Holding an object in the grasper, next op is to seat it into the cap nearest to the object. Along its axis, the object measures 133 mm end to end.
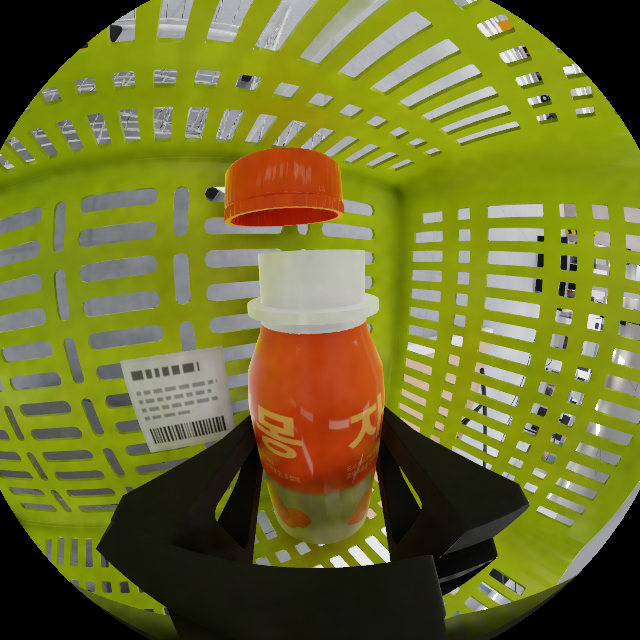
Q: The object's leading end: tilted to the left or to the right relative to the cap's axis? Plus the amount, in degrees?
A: 0.9° right
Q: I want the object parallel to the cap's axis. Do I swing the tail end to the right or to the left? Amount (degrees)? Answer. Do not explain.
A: 0.9° right
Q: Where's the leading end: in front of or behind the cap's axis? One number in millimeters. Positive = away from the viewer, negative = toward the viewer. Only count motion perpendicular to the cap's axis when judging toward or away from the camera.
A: -2.9
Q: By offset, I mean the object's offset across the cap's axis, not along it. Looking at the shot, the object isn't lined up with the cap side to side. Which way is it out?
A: Right
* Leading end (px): [311, 251]
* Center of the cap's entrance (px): [284, 218]
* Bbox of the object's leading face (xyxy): [258, 249, 364, 254]
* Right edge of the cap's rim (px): [338, 216]
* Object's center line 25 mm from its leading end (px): [313, 326]
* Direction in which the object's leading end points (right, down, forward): [-0.03, -0.97, -0.25]
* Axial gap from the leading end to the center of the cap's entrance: 11.7 mm
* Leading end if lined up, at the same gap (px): [286, 253]
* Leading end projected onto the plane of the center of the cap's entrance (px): [309, 215]
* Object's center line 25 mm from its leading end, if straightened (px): [315, 326]
